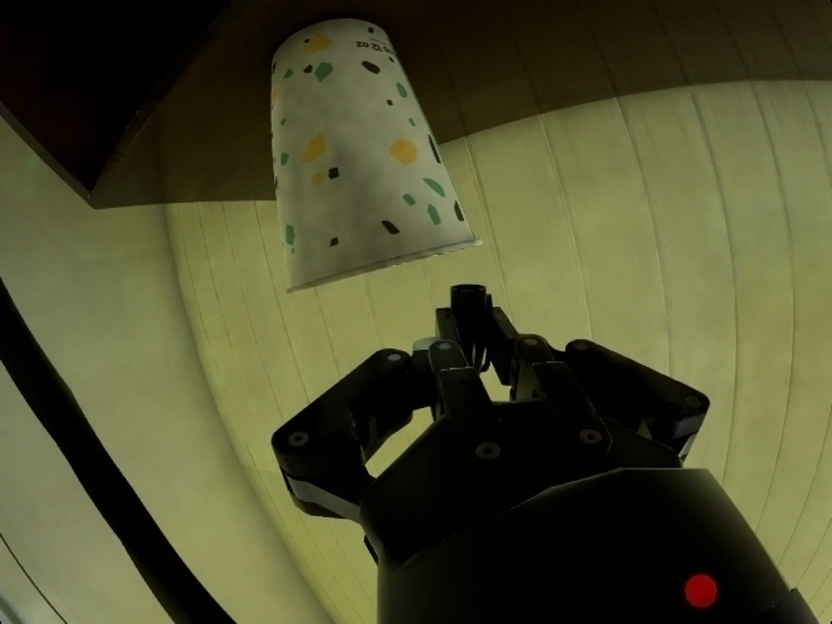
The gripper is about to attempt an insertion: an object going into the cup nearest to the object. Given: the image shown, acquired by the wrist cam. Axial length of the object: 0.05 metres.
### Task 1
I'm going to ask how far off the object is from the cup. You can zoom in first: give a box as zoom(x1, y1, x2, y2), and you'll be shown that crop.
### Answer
zoom(200, 80, 670, 550)
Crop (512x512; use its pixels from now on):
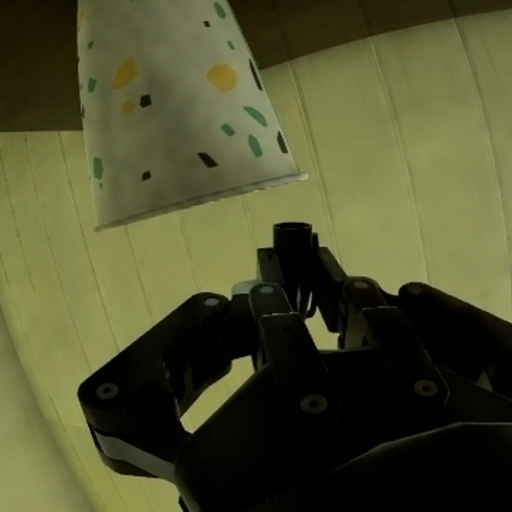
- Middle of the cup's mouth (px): x=198, y=204
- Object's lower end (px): x=292, y=225
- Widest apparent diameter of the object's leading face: 39 px
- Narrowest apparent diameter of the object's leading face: 7 px
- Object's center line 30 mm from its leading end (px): x=292, y=291
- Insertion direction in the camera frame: [-0.24, -0.96, -0.14]
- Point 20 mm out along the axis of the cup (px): x=210, y=252
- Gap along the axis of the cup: 18 mm
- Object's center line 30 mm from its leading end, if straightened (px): x=306, y=291
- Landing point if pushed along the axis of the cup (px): x=282, y=184
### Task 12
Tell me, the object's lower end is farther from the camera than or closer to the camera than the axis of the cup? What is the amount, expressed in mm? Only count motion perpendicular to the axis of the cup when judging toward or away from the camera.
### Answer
Can't tell exactly from this view: probably between 2 mm farther and 23 mm farther. A closer look or another angle would help.
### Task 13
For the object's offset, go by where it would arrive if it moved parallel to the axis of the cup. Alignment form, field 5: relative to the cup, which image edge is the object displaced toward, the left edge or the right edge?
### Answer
Right edge
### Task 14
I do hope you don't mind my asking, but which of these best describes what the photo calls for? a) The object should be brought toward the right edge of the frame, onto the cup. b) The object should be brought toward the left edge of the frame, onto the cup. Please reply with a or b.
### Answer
b
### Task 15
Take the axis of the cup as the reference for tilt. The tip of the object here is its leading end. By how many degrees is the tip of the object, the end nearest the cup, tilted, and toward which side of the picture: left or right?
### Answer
12° to the right
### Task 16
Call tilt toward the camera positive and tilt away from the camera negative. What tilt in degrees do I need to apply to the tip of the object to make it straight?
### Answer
-6°
